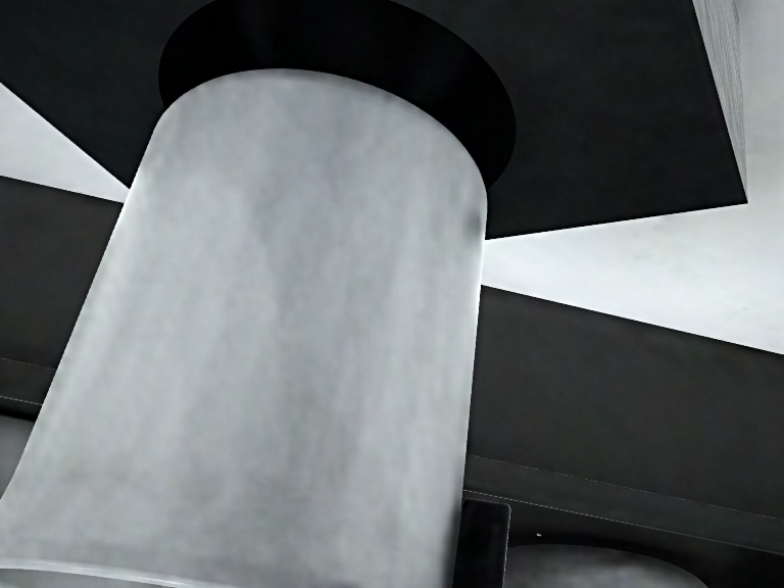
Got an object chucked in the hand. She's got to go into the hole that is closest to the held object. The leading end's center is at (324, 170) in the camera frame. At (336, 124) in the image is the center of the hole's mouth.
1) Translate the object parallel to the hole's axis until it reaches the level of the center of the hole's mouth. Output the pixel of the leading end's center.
(332, 133)
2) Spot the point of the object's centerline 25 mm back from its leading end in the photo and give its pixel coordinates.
(297, 285)
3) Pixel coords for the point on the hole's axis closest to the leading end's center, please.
(327, 162)
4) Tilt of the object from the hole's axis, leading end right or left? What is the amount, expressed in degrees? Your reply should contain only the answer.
0°
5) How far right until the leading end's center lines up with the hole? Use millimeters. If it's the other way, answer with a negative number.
0.3
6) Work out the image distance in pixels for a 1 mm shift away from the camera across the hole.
3.2
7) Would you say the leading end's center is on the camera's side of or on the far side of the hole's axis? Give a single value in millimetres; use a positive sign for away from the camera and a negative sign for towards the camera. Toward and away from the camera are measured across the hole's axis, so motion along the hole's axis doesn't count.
3.0
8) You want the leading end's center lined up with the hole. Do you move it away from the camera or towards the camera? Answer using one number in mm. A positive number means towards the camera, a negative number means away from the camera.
3.0
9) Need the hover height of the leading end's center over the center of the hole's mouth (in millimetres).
9.1
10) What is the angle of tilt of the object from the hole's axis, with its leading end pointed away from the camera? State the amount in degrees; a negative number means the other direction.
-1
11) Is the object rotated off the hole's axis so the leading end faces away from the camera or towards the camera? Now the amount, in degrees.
1° towards
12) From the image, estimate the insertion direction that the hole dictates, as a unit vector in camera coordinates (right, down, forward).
[0.15, -0.87, 0.46]
